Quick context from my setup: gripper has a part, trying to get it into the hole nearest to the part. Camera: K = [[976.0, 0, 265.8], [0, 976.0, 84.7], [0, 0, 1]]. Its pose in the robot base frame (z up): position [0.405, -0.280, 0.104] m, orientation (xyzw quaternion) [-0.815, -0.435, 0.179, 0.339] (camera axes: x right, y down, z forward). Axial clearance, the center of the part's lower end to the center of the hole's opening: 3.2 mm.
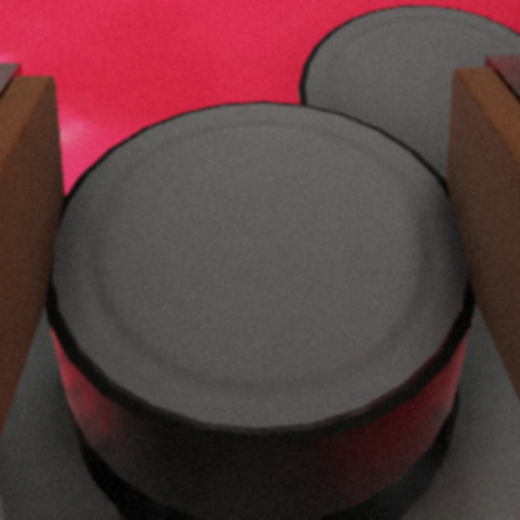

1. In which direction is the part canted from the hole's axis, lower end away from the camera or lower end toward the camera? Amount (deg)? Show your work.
If it were straight, the part would be seen about 30° from end-on
It's seen about 35° from end-on
Its top leans 35 - 30 = 5° away from the camera, so its lower end points toward the camera
Answer: 5° toward

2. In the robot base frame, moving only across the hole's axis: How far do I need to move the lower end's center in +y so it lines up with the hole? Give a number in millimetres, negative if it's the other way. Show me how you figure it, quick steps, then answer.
Move right ≈ 0.2 mm, along [0.56, 0.83, 0.00]
Move away from the camera ≈ -0.2 mm, along [-0.83, 0.56, 0.00]
y: 0.2 × 0.83 + -0.2 × 0.56 = 0.1 mm
Answer: 0.1

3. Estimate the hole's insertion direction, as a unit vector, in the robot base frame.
[0.00, 0.00, -1.00]

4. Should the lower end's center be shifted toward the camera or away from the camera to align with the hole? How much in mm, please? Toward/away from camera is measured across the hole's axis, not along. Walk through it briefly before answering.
Lower end at [261, 343], hole at [263, 362]
Gap along the axis ≈ 3.2 mm
Pushed straight in, it lands at [261, 361]
Its miss has a component of 1.7 px away from the camera
Scale that way ≈ 9.93 px/mm
Offset = 1.7 / 9.93 = 0.2 mm
Answer: 0.2 mm toward

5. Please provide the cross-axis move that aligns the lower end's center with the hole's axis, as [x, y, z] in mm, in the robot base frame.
[0.2, 0.1, 0.0]

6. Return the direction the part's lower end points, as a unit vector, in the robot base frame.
[0.07, -0.04, -1.00]

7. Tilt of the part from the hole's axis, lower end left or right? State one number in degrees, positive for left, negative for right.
0

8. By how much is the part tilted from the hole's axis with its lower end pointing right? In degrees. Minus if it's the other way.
0
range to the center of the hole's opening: 9.3 cm
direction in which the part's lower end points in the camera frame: [0.00, 0.76, 0.65]
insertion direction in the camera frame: [0.00, 0.71, 0.71]
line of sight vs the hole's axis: 29°
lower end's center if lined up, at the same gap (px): [263, 344]
